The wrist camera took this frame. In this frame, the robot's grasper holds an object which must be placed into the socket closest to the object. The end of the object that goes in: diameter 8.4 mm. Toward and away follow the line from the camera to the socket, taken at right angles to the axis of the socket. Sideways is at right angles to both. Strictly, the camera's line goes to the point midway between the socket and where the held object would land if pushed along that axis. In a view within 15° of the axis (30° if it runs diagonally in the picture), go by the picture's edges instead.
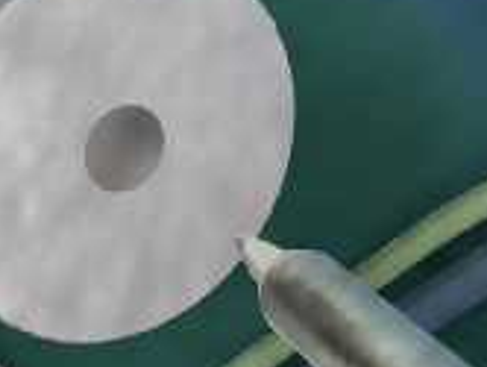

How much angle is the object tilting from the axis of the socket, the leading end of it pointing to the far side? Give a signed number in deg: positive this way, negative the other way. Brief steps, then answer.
If it were straight, the object would be seen about 39° from end-on
It's seen about 28° from end-on
Its back end leans 39 - 28 = 11° to the near side, so its leading end points to the far side
So: 11

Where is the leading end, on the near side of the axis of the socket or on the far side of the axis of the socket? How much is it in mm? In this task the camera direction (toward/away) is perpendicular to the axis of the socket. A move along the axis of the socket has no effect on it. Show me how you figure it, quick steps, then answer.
Leading end at (236, 237), socket at (124, 148)
Gap along the axis ≈ 25.6 mm
Pushed straight in, it lands at (112, 161)
Its miss has a component of 4.0 px to the near side
Scale that way ≈ 7.47 px/mm
Offset = 4.0 / 7.47 = 0.5 mm
So: 0.5 mm to the near side

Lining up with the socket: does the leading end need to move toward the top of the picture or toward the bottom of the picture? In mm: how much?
1.9 mm up
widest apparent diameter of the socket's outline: 92 px
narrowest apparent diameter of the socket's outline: 75 px
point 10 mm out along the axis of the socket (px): (170, 175)
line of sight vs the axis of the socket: 35°
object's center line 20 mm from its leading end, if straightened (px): (351, 308)
